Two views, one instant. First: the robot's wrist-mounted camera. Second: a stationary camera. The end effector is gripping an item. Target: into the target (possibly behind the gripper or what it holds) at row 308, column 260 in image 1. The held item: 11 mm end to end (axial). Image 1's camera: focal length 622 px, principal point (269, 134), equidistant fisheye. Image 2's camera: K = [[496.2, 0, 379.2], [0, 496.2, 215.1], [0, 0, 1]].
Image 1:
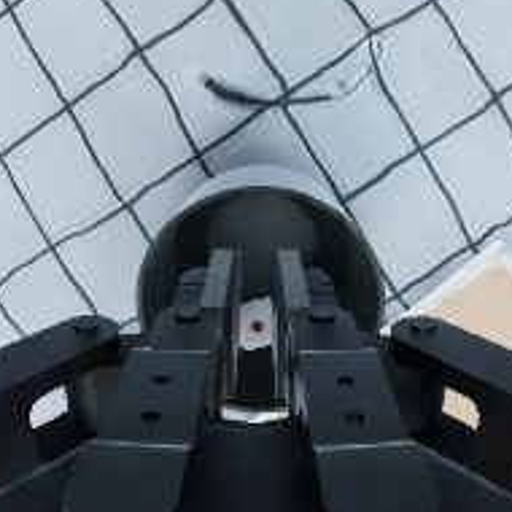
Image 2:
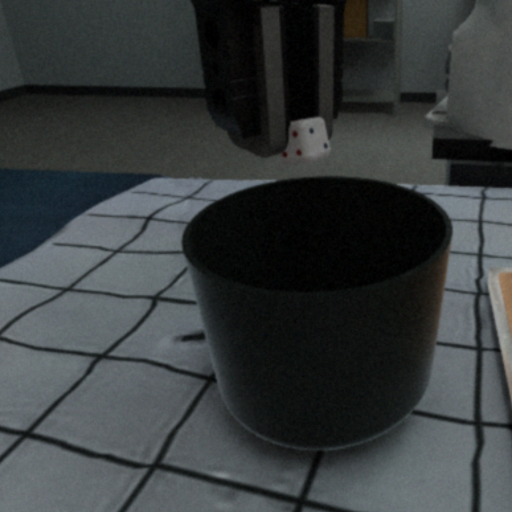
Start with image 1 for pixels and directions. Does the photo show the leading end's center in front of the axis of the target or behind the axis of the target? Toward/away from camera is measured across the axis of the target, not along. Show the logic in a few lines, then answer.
Image 1: leading end at (257, 319), target at (260, 308)
Image 2: leading end at (306, 160), target at (320, 222)
Let g be the gap along the axis, d the offset away from image 1's camera, and s the offset to the right in image 1
s ≈ -0.5 mm
In image 1 it looks 3.0 mm out along the axis: 0.4 g + 0.92 d = 3.0
In image 2 it looks 17.2 mm out along the axis: 0.9 g - 0.35 d + 0.26 s = 17.2
Solving: g = 17.6 mm, d = -4.4 mm
Answer: in front

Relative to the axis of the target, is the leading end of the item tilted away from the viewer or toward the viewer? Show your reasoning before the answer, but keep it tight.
Leading end at (257, 319)
10 mm back along its center line: (257, 326)
If it were straight, that would be at (257, 335)
The difference has a component of 9.2 px toward the viewer
At about 3.5 px/mm, that's 9.2 / 3.5 = 2.6 mm
Its rear end leans asin(2.6 / 10) = 15° that way, so its leading end points away from the viewer
Answer: away

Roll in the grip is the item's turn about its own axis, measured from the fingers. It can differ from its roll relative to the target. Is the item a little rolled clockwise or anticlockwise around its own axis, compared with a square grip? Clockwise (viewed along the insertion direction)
anticlockwise
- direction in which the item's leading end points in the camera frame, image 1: [-0.01, 0.13, 0.99]
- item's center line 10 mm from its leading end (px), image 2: (299, 125)
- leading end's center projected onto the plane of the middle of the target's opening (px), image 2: (310, 218)
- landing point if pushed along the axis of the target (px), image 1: (258, 295)

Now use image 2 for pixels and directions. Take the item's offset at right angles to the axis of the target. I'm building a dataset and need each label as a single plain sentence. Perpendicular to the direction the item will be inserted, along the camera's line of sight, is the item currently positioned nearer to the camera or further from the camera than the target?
It is positioned further from the camera.

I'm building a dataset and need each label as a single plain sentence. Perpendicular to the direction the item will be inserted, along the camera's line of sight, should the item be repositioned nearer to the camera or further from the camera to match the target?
It should be repositioned nearer to the camera.

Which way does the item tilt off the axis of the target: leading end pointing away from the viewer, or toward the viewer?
toward

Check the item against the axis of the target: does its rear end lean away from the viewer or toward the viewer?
away
